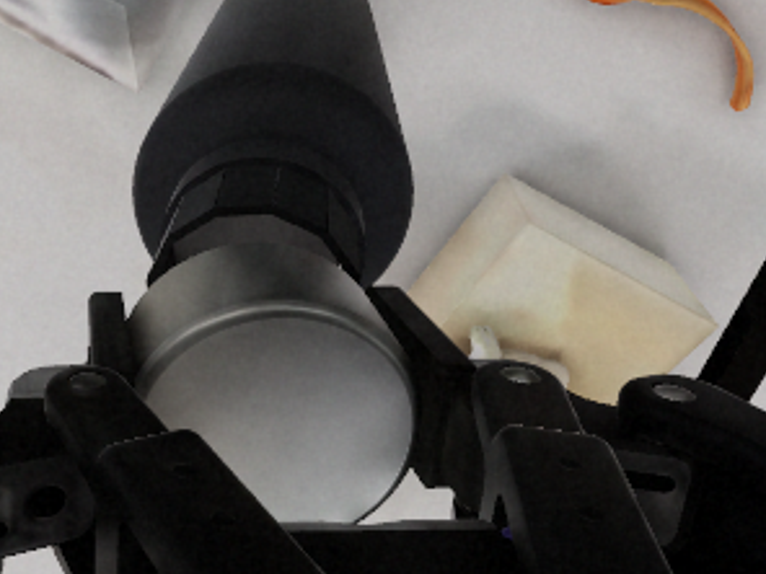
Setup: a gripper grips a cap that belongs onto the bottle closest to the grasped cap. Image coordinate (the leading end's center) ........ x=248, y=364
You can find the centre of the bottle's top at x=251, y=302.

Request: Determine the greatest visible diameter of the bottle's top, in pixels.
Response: 218 px

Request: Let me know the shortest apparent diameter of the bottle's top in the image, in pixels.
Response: 183 px

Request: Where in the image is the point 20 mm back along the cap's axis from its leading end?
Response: x=267, y=425

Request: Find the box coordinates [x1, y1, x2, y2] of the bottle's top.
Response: [146, 205, 361, 390]

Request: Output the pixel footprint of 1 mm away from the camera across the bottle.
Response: 4.3

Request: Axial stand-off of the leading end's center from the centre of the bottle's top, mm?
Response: 16.8 mm

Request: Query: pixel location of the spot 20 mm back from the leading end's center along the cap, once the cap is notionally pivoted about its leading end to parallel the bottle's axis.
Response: x=239, y=430

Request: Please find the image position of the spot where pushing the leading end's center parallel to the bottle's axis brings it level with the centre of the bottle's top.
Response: x=254, y=319

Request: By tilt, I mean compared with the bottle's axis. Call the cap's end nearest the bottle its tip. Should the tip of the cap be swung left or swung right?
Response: It should be swung right.

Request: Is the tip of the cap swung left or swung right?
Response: It's swung left.

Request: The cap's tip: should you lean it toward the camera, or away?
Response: toward

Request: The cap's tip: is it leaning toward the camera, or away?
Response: away

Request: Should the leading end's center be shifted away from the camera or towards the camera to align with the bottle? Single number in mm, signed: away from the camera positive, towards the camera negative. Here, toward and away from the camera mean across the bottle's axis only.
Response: -3.7

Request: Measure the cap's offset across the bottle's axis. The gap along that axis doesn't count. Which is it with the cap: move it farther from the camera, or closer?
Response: Move it closer to the camera, 3.7 mm.
